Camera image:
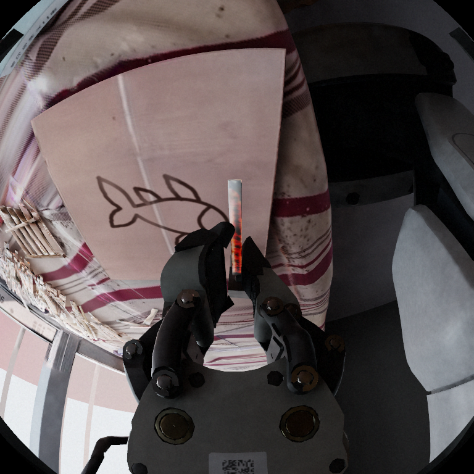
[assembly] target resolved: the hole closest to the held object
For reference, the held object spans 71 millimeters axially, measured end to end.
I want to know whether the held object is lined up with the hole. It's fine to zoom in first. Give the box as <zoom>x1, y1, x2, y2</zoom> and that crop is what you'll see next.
<zoom>170, 200, 270, 300</zoom>
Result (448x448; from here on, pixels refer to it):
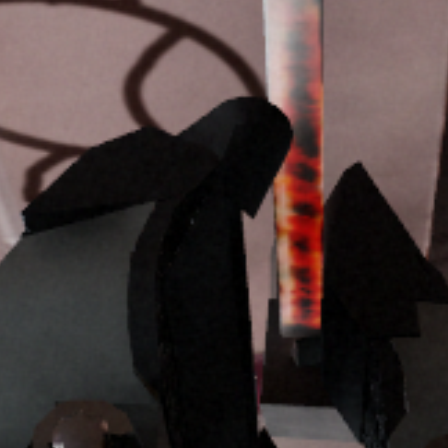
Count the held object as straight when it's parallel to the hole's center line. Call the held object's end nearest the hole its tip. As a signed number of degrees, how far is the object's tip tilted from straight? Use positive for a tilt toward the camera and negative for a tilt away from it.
+20°
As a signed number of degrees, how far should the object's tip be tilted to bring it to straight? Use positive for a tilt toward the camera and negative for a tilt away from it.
-20°
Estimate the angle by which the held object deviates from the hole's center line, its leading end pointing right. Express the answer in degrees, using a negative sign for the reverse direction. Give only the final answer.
-1
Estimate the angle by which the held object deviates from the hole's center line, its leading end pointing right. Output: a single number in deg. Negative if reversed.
-1
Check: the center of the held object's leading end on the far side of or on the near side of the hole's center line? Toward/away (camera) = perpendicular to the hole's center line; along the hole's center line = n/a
far side
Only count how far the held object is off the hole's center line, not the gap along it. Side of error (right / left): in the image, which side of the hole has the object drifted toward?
Left
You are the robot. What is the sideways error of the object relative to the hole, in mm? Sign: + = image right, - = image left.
-3.5 mm
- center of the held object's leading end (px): (302, 334)
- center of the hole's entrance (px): (325, 351)
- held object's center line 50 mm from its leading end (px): (294, 73)
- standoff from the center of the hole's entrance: 0.0015 m
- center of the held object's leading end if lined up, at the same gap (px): (325, 348)
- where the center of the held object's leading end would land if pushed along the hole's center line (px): (302, 337)
